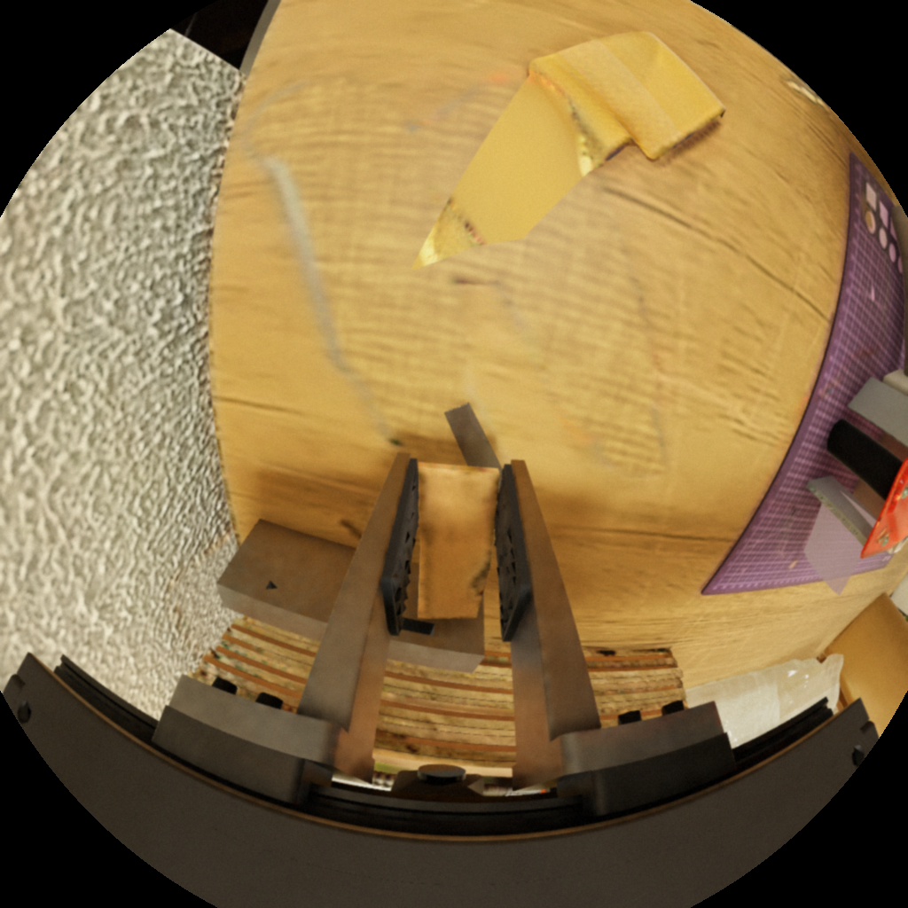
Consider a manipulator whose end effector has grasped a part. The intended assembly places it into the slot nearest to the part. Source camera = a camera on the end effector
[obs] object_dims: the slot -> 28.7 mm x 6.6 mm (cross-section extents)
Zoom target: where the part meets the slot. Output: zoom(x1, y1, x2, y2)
zoom(350, 460, 610, 720)
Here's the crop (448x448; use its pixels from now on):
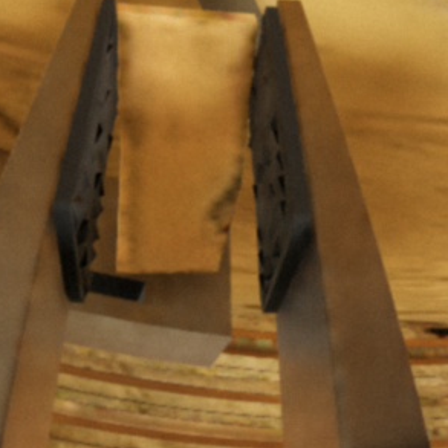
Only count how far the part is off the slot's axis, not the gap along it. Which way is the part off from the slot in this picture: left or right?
right
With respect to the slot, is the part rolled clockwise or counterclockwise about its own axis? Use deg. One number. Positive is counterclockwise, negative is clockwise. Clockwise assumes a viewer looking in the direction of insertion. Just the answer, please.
7.4
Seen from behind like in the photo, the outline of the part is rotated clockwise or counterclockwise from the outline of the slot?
counterclockwise
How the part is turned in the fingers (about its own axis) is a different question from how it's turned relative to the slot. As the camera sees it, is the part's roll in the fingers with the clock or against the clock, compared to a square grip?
against the clock
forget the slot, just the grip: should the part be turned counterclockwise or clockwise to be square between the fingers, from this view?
clockwise
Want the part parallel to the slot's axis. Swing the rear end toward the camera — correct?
no
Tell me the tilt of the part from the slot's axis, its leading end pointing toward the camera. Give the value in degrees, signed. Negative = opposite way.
-3.5
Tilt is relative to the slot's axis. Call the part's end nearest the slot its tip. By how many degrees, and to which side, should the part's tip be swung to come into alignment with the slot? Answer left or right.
10.5 degrees, left
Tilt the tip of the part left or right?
Left
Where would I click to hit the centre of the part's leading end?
[167, 269]
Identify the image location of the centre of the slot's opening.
[90, 281]
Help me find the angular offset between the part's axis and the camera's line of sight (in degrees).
33.4°
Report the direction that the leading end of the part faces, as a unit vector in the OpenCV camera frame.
[-0.07, 0.86, 0.50]
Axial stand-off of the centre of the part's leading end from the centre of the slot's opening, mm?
12.4 mm
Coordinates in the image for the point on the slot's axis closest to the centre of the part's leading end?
[98, 255]
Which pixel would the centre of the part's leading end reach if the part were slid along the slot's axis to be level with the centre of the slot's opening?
[155, 294]
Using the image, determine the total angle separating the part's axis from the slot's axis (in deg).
11.1°
